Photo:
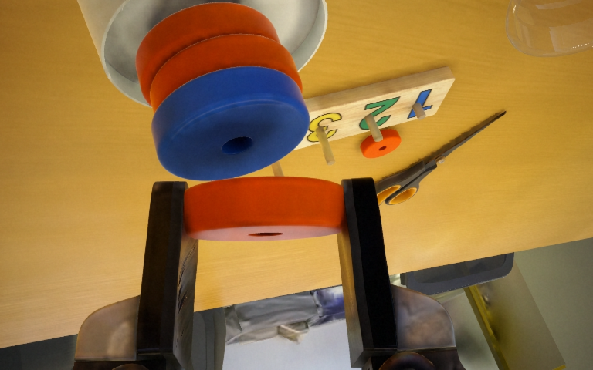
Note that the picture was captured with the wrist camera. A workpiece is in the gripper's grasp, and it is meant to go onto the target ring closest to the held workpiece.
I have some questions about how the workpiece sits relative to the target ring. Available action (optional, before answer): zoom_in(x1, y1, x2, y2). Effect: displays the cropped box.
zoom_in(110, 0, 440, 330)
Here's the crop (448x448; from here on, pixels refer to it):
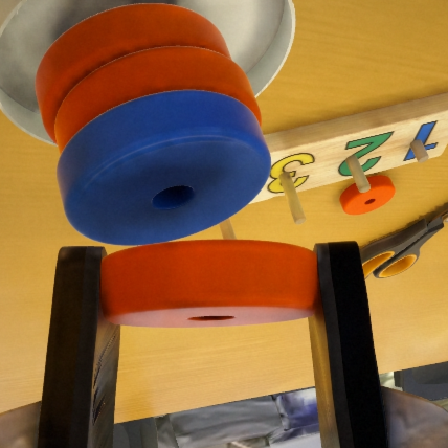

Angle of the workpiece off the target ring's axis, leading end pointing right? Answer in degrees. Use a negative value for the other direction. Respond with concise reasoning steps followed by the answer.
Leading end at x=209, y=259
10 mm back along its center line: x=211, y=319
If it were straight, that would be at x=227, y=313
The difference has a component of 16.7 px left
At about 6.1 px/mm, that's 16.7 / 6.1 = 2.7 mm
Its back end leans asin(2.7 / 10) = 16° that way, so its leading end points right
So: 16

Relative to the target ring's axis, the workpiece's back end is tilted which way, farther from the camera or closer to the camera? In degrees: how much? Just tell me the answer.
12° farther

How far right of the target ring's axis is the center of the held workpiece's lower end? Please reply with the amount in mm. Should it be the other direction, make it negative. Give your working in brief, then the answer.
Leading end at x=209, y=259, target ring at x=173, y=198
Gap along the axis ≈ 13.8 mm
Pushed straight on, it lands at x=187, y=190
Its miss has a component of 15.2 px right
Scale that way ≈ 5.71 px/mm
Offset = 15.2 / 5.71 = 2.7 mm
So: 2.7

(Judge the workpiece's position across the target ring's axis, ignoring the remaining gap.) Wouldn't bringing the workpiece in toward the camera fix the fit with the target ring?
No

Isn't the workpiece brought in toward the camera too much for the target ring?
Yes

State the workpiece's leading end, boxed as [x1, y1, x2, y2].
[96, 236, 320, 276]

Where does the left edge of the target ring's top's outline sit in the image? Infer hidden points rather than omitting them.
x=71, y=230

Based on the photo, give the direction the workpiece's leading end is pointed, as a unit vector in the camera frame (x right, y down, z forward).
[-0.04, -0.98, 0.18]

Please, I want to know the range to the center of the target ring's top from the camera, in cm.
13.1 cm
